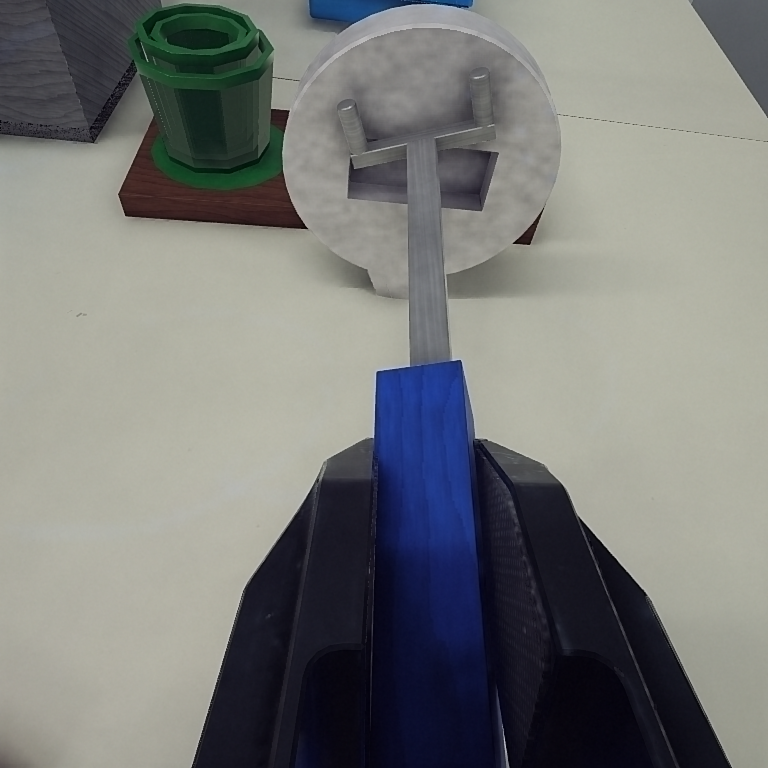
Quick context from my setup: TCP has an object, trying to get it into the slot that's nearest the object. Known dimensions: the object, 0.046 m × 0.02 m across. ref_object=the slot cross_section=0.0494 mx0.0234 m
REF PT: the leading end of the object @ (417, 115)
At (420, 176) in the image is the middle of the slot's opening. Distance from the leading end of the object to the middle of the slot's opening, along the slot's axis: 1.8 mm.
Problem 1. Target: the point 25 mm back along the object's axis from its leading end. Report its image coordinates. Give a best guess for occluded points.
(418, 160)

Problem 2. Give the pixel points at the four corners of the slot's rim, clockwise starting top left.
(350, 136), (499, 152), (482, 211), (347, 198)

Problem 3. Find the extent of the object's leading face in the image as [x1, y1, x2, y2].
[337, 64, 494, 159]

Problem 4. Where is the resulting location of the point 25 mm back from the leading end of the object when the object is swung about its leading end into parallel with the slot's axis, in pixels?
(419, 160)

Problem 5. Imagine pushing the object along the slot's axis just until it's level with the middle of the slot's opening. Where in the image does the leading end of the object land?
(417, 112)

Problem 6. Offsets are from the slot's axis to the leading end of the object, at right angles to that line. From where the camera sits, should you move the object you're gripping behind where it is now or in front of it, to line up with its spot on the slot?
Behind

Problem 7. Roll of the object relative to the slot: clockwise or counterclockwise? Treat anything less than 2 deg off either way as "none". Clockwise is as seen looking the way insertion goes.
counterclockwise

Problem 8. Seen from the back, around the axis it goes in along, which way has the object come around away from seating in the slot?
Counterclockwise

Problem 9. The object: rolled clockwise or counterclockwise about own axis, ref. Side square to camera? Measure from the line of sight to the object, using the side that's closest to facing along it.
counterclockwise

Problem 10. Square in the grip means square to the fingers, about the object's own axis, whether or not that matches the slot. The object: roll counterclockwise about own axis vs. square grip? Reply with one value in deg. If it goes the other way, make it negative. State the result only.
15

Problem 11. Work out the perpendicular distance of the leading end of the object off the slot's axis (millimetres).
22.4
